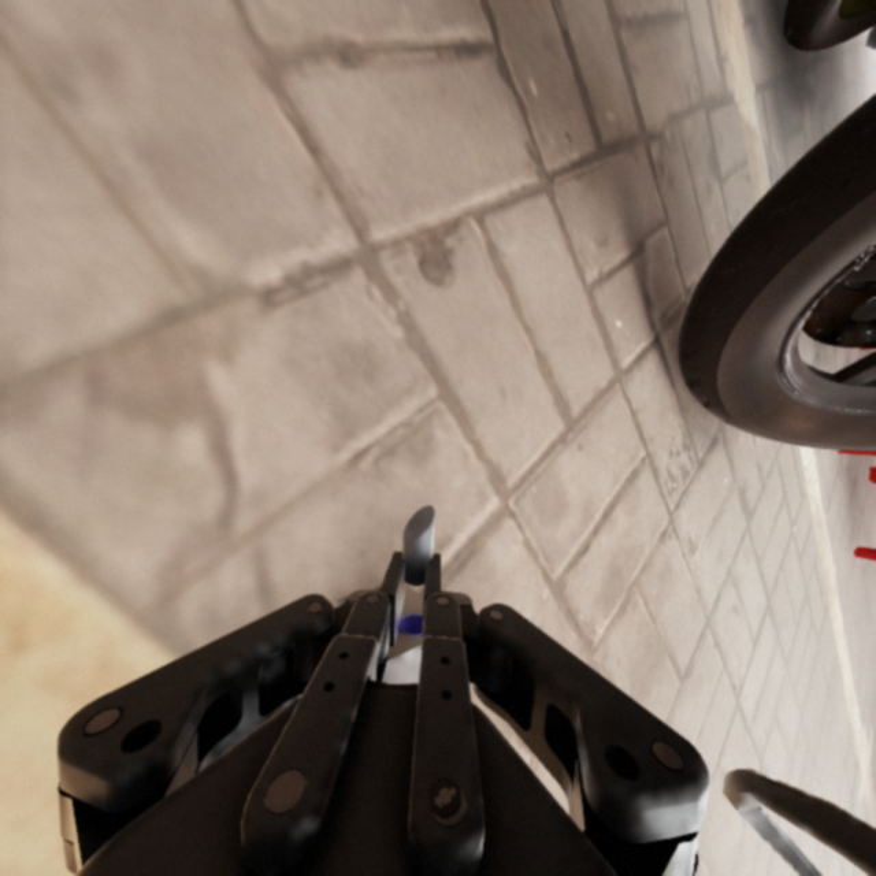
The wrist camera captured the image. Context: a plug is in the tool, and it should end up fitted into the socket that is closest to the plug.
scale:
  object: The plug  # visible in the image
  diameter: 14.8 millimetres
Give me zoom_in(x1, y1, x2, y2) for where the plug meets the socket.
zoom_in(290, 490, 520, 720)
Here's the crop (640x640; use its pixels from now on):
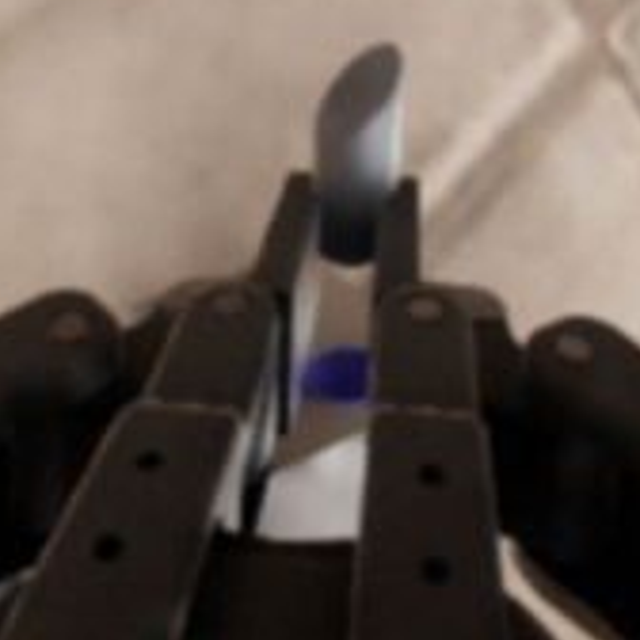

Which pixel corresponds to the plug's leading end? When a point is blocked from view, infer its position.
[351, 247]

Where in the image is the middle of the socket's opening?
[347, 374]

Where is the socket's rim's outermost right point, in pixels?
[391, 374]

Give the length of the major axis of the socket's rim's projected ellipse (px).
87

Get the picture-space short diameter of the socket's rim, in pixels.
52

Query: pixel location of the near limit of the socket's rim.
[346, 402]

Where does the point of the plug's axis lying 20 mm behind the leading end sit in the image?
[355, 142]

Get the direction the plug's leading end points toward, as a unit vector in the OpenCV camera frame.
[-0.05, 0.99, 0.16]

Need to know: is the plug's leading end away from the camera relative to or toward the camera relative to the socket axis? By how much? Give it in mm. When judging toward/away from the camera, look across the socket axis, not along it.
1.6 mm toward

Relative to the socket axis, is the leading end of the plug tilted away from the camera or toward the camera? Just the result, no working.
away

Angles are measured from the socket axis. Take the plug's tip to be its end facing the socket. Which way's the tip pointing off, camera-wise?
Away from the camera.
